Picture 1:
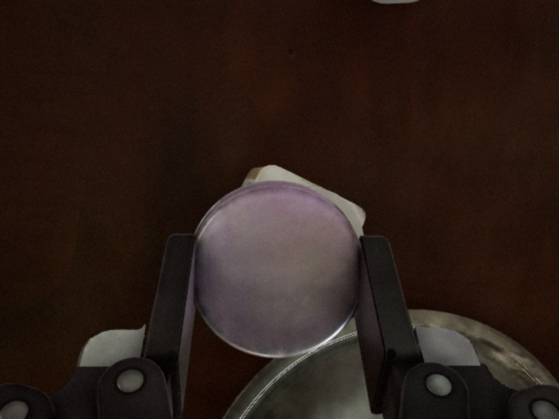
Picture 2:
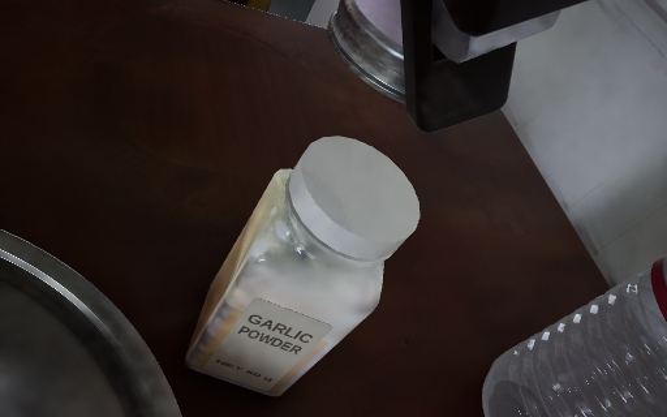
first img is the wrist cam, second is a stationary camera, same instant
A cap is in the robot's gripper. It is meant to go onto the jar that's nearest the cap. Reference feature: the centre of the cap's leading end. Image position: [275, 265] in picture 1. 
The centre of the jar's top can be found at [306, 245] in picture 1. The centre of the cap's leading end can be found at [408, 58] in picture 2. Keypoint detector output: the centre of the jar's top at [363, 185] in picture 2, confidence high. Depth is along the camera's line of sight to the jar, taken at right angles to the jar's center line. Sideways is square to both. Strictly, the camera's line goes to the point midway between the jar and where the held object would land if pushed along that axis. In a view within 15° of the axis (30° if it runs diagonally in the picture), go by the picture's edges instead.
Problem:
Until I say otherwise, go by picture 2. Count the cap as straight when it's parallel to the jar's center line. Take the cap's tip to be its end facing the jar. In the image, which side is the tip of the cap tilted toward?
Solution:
Right

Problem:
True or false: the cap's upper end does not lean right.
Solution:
true

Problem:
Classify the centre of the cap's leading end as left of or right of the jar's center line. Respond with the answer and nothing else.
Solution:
Left

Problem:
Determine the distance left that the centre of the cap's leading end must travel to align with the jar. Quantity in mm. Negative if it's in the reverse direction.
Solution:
-10.5

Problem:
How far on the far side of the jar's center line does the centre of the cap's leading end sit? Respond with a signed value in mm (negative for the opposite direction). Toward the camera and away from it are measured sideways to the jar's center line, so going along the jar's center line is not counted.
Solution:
+9.4

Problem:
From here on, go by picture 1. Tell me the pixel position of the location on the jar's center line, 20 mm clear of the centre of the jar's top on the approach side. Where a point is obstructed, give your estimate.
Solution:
[318, 253]

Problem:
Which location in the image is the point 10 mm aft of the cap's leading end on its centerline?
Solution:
[277, 275]

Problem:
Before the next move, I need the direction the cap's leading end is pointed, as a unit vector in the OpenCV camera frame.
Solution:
[-0.07, -0.14, 0.99]

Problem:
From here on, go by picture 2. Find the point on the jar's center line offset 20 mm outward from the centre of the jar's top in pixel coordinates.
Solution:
[400, 137]

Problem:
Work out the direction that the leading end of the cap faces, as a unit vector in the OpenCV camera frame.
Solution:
[-0.35, 0.64, 0.68]

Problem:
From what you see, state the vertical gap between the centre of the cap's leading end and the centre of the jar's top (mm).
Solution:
34.1 mm

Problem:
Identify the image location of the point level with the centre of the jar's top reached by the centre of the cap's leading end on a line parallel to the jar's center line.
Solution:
[345, 148]

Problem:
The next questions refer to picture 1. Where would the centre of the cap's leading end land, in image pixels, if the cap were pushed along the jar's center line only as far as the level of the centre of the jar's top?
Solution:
[262, 249]

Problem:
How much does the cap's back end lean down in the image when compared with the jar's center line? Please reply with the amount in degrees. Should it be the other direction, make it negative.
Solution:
+5

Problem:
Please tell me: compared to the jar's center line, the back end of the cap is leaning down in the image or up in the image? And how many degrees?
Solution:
Down, 5°
